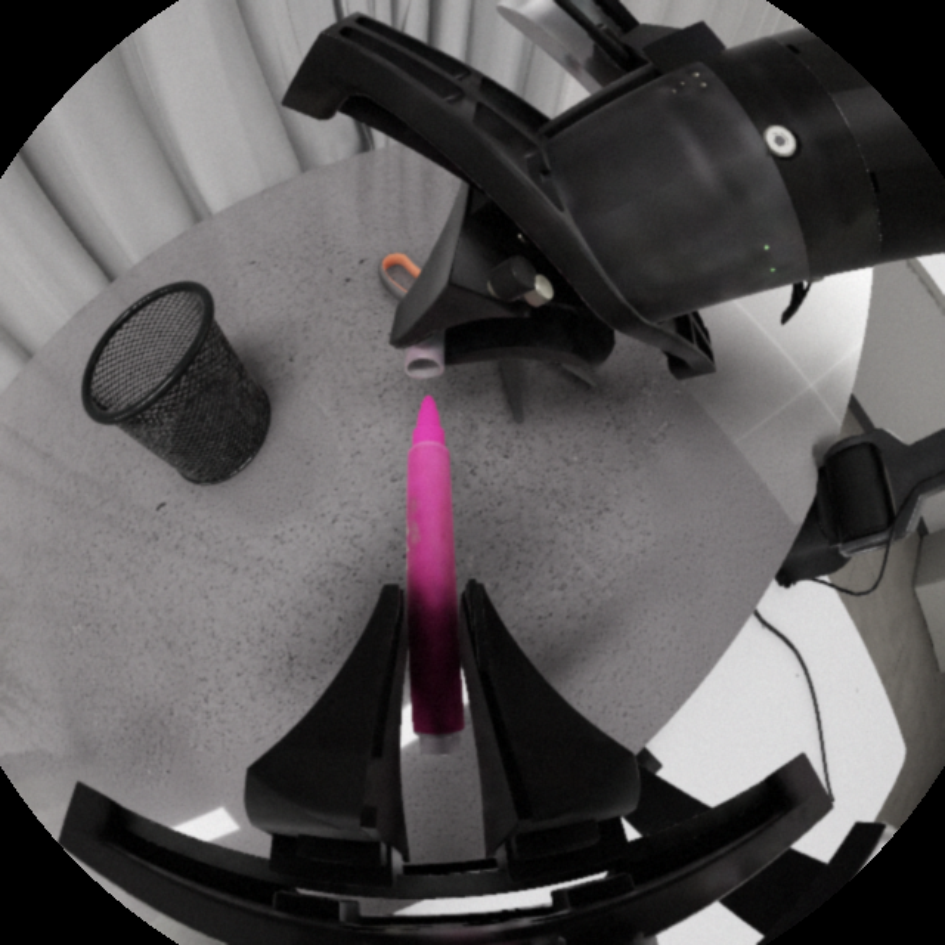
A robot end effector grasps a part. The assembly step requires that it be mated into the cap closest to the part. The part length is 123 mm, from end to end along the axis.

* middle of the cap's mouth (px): [423, 368]
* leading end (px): [428, 396]
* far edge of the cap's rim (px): [423, 377]
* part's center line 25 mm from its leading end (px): [428, 452]
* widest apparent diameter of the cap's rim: 33 px
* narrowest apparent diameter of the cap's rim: 18 px
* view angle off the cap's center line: 56°
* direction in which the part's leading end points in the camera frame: [-0.06, -0.89, 0.45]
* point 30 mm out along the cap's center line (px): [421, 441]
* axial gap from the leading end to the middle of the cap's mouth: 7.5 mm
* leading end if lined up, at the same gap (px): [423, 385]
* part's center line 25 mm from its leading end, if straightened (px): [427, 456]

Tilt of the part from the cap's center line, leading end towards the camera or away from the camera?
away

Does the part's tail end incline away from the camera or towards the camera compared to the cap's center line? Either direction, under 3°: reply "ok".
towards

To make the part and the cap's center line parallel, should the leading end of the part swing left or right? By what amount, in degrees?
1° right

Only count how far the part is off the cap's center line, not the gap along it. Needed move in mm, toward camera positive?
8.0 mm
